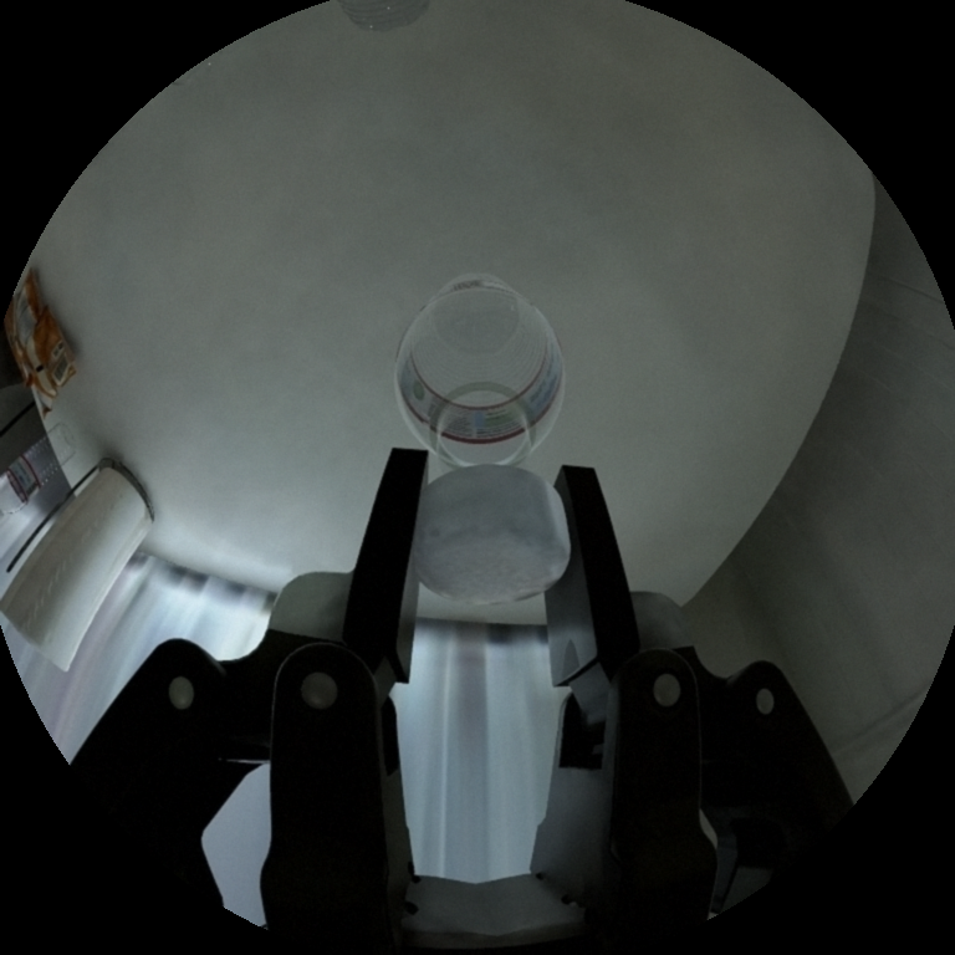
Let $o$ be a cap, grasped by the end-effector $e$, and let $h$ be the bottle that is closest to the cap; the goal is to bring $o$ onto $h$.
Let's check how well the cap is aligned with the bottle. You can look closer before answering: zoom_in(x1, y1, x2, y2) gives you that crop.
zoom_in(360, 350, 640, 630)
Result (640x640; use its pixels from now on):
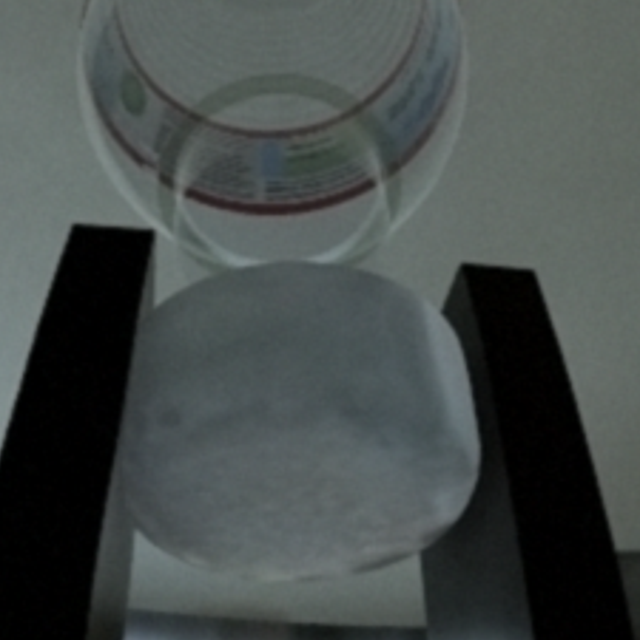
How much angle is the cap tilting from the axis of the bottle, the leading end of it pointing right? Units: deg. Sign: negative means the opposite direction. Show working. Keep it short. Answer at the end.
Leading end at [293, 388]
10 mm back along its center line: [295, 489]
If it were straight, that would be at [297, 481]
The difference has a component of 2.5 px left
At about 13.55 px/mm, that's 2.5 / 13.55 = 0.2 mm
Its back end leans asin(0.2 / 10) = 1° that way, so its leading end points right
So: 1
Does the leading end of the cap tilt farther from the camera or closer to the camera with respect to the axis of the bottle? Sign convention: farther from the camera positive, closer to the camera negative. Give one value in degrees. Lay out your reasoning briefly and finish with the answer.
If it were straight, the cap would be seen about 44° from end-on
It's seen about 49° from end-on
Its back end leans 49 - 44 = 5° farther from the camera, so its leading end points closer to the camera
So: -5
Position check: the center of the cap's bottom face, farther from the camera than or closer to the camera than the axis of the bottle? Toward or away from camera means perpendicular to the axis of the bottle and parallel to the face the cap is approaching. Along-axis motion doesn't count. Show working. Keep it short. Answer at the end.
Leading end at [293, 388], bottle at [282, 239]
Gap along the axis ≈ 20.2 mm
Pushed straight on, it lands at [286, 252]
Its miss has a component of 13.2 px farther from the camera
Scale that way ≈ 8.14 px/mm
Offset = 13.2 / 8.14 = 1.6 mm
So: farther
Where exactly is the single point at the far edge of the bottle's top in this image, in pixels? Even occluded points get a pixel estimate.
[286, 325]
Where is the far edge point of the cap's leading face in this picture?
[297, 483]
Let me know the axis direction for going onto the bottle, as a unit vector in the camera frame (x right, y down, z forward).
[-0.01, -0.60, 0.80]
